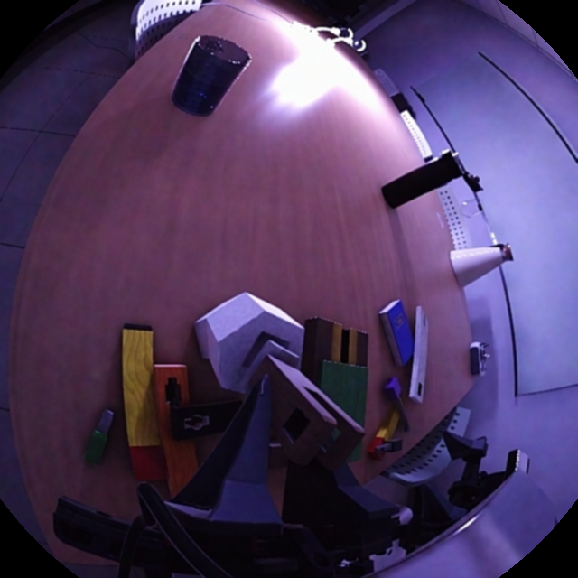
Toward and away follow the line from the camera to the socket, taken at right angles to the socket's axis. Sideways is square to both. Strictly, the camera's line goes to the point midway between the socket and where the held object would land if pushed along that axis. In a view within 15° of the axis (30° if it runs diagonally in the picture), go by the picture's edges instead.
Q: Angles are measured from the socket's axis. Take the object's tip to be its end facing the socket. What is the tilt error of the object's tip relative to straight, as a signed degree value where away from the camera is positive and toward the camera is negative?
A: +13°

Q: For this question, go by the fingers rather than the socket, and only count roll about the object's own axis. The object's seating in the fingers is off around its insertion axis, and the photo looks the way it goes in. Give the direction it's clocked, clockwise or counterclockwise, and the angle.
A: clockwise, 6°

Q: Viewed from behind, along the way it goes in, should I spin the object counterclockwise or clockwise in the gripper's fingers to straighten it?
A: counterclockwise

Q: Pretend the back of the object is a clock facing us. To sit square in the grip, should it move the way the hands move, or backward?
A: It should move backward, 6°.

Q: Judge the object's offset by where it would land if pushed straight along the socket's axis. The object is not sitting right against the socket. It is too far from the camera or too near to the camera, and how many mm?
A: Too near to the camera, by 3.2 mm.

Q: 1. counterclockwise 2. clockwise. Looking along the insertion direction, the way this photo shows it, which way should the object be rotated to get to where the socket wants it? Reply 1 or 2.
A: 1

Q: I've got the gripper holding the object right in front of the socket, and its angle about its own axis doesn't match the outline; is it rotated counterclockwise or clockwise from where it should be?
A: It's rotated 6° clockwise from where it should be.

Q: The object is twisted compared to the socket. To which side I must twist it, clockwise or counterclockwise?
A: Counterclockwise

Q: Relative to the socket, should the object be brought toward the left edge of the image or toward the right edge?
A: It should be brought toward the right edge.

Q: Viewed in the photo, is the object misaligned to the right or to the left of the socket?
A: Left
